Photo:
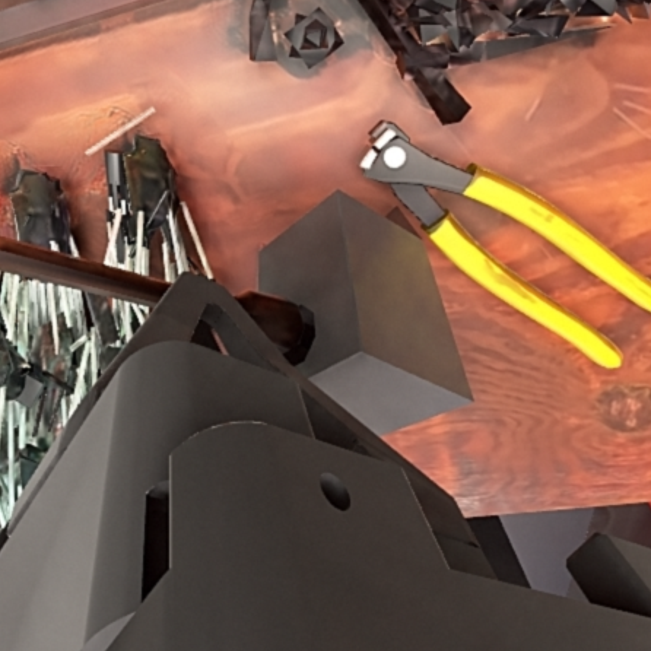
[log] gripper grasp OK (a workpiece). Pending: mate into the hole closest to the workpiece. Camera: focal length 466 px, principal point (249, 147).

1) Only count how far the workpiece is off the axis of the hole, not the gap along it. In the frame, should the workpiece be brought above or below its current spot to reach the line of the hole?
Below

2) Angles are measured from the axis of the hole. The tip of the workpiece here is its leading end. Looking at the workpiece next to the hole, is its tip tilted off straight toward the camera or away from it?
Its tip is tilted off away from the camera.

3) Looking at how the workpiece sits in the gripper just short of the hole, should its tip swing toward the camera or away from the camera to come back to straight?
Its tip should swing 3° toward the camera.

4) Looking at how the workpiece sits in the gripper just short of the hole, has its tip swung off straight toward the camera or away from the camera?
Its tip has swung 3° away from the camera.

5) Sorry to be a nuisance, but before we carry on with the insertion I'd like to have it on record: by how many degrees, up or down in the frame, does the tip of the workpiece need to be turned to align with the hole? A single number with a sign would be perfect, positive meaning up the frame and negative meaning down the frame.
-7°
